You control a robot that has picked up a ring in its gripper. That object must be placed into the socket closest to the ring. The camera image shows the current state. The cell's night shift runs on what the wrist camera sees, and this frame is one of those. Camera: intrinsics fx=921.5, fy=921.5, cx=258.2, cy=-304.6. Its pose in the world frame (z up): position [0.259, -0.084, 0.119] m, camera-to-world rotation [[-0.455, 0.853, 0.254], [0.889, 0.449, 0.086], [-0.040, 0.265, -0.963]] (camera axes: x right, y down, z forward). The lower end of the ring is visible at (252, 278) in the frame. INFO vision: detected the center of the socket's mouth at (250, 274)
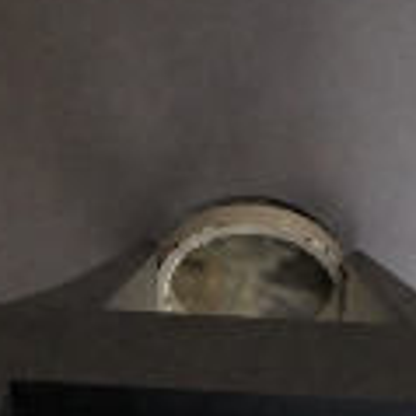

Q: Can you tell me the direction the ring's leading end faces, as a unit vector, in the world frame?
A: [-0.06, -0.03, -1.00]
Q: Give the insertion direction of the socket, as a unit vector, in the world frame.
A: [0.00, 0.00, -1.00]
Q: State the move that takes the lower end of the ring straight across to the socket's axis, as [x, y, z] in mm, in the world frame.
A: [1.7, 0.4, 0.0]
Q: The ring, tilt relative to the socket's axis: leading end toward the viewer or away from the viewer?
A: Toward
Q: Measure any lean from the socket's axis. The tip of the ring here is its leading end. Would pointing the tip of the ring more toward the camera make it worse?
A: Yes
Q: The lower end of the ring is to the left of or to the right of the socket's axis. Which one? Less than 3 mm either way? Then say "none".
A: none
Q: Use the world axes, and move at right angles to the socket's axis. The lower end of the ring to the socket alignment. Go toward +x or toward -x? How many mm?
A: +x, 1.7 mm
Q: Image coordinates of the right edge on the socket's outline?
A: (347, 281)
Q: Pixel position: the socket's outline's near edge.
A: (254, 194)
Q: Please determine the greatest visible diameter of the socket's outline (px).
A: 193 px
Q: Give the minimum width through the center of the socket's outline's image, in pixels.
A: 153 px
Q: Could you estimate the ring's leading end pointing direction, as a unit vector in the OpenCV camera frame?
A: [0.04, -0.33, 0.94]
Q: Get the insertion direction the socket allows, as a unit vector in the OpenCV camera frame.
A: [0.04, -0.26, 0.96]
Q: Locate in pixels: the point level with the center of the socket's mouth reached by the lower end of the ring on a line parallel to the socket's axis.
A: (252, 265)
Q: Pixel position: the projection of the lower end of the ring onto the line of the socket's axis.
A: (249, 287)
